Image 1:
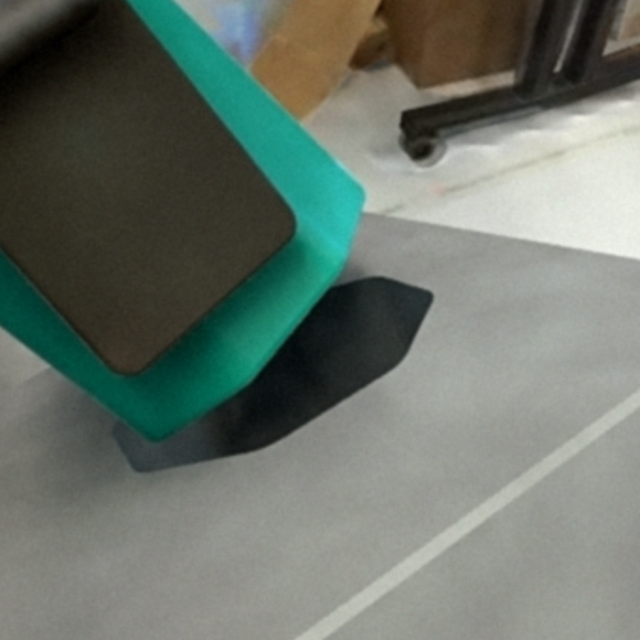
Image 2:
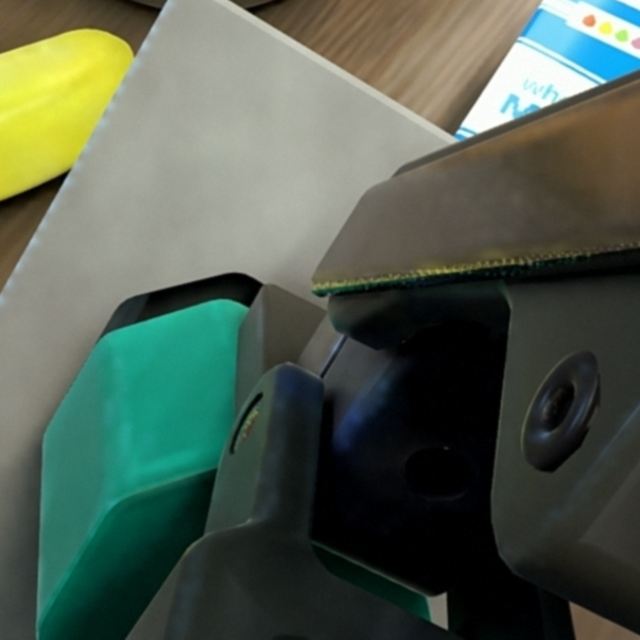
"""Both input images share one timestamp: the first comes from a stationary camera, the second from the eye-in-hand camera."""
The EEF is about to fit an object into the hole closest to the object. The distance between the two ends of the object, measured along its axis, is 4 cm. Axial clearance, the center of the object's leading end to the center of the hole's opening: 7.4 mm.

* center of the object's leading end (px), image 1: [248, 307]
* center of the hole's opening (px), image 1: [271, 362]
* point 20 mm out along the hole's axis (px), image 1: [198, 215]
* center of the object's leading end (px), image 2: [202, 444]
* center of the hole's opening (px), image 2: [216, 431]
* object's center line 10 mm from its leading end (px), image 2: [211, 484]
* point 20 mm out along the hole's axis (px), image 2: [187, 472]
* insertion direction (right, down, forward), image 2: [0.06, -0.10, 0.99]
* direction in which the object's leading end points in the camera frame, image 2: [-0.22, -0.34, 0.92]
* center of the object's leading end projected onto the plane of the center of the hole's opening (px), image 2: [212, 430]
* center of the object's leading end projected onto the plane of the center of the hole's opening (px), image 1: [275, 359]

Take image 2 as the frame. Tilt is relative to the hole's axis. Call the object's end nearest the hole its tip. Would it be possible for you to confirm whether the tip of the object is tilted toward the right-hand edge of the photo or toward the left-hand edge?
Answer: It is tilted toward the left-hand edge.

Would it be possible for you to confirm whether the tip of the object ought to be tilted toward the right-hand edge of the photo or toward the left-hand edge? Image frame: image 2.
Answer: It ought to be tilted toward the right-hand edge.

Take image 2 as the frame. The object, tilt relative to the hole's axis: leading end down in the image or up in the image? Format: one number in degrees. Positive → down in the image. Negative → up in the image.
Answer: -14

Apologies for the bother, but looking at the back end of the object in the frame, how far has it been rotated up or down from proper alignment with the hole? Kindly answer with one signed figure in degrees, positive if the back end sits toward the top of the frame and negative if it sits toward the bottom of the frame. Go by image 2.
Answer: -14°
